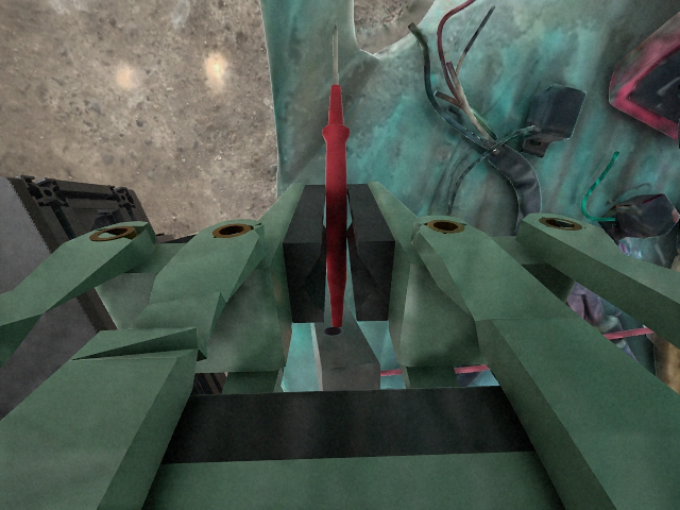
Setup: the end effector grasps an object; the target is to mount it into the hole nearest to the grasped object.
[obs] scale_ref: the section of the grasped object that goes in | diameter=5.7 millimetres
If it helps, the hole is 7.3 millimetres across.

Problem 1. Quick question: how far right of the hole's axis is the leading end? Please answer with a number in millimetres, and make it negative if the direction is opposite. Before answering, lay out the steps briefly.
Leading end at (337, 325), hole at (332, 331)
Gap along the axis ≈ 4.7 mm
Pushed straight in, it lands at (337, 337)
Its miss has a component of 4.4 px right
Scale that way ≈ 2.54 px/mm
Offset = 4.4 / 2.54 = 1.7 mm
Answer: 1.7

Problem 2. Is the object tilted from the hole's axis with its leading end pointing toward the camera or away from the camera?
toward

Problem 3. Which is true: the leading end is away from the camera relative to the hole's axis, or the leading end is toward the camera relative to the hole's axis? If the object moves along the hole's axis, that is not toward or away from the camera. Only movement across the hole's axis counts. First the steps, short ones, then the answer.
Leading end at (337, 325), hole at (332, 331)
Gap along the axis ≈ 4.7 mm
Pushed straight in, it lands at (337, 337)
Its miss has a component of 6.5 px toward the camera
Scale that way ≈ 1.19 px/mm
Offset = 6.5 / 1.19 = 5.5 mm
Answer: toward

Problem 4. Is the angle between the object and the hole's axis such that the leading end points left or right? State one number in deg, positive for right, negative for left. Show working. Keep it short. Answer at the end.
Leading end at (337, 325)
50 mm back along its center line: (336, 192)
If it were straight, that would be at (332, 190)
The difference has a component of 3.8 px right
At about 2.78 px/mm, that's 3.8 / 2.78 = 1.4 mm
Its tail end leans asin(1.4 / 50) = 2° that way, so its leading end points left
Answer: -2
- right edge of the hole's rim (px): (342, 330)
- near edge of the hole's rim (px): (332, 335)
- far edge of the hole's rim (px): (332, 327)
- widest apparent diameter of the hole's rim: 18 px
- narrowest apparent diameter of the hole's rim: 8 px
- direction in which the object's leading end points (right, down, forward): [0.01, 1.00, 0.04]
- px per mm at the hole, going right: 2.5
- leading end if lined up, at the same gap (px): (332, 320)
